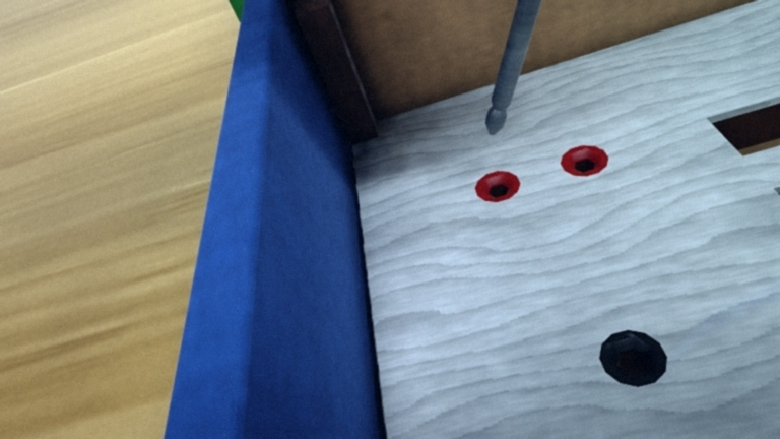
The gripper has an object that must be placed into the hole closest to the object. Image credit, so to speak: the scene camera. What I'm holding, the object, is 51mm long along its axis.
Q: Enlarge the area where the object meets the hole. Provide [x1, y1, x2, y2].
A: [340, 0, 630, 290]
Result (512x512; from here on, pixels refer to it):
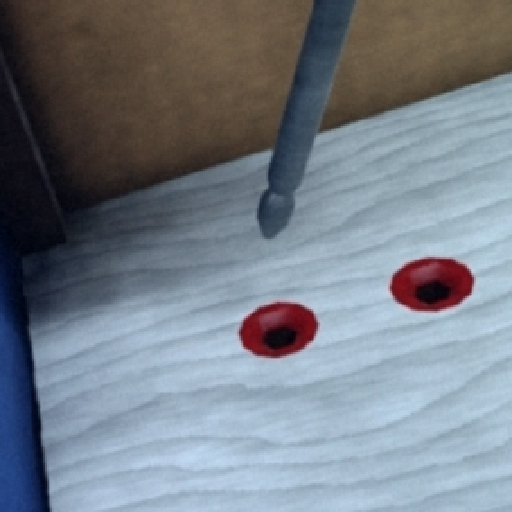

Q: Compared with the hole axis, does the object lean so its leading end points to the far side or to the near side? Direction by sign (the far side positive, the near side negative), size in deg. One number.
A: -1

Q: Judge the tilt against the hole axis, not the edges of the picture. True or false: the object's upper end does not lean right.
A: false

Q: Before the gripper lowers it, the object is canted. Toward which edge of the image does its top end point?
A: Right

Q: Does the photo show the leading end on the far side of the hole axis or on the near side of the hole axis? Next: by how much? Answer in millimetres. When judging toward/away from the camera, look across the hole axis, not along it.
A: 0 mm

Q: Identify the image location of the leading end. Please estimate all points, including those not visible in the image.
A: (268, 235)

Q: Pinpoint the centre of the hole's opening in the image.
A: (277, 329)

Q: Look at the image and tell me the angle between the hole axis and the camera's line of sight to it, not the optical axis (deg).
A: 46°

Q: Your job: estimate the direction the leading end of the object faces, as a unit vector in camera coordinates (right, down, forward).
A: [-0.10, 0.70, 0.71]

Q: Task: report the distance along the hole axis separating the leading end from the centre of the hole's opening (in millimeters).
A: 15 mm

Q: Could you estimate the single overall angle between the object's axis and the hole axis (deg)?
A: 22°
